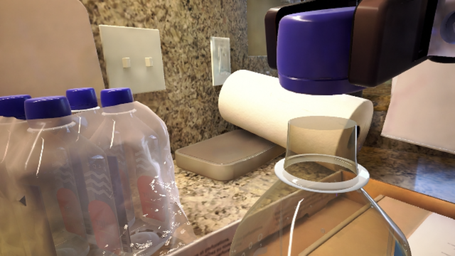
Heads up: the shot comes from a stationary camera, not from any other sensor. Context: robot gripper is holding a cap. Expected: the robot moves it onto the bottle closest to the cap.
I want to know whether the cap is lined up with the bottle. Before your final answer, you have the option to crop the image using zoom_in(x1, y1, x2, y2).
zoom_in(230, 0, 420, 190)
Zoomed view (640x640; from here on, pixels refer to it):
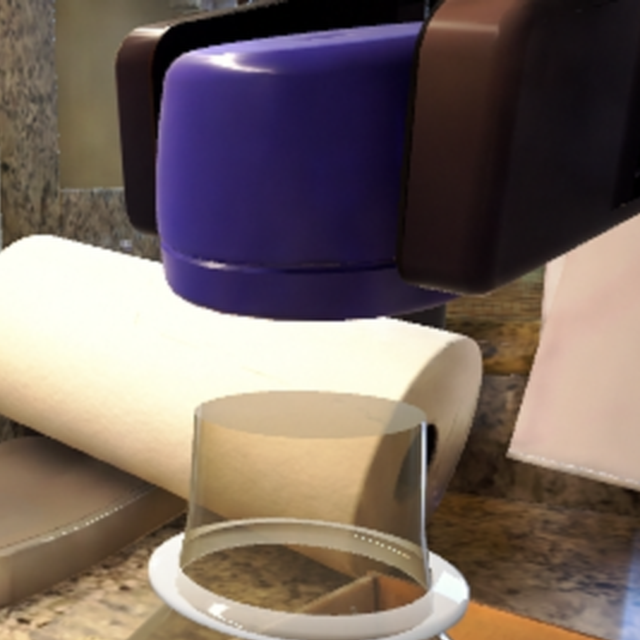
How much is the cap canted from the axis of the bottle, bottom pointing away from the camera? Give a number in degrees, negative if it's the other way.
11
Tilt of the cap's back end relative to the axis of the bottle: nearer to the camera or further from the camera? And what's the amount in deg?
11 degrees nearer
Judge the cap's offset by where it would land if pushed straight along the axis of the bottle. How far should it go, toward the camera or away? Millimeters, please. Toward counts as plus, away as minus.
-2.7 mm
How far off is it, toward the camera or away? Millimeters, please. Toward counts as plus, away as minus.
+2.7 mm
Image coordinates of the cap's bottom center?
[315, 275]
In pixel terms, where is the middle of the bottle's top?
[305, 410]
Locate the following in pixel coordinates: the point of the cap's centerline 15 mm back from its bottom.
[322, 117]
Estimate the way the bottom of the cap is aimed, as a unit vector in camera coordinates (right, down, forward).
[0.11, 0.90, 0.42]
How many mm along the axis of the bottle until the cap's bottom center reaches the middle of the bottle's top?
14.4 mm
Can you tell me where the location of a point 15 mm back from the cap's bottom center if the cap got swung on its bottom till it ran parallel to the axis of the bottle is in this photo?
[321, 116]
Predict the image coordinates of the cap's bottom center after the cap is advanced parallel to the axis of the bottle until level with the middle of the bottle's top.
[310, 416]
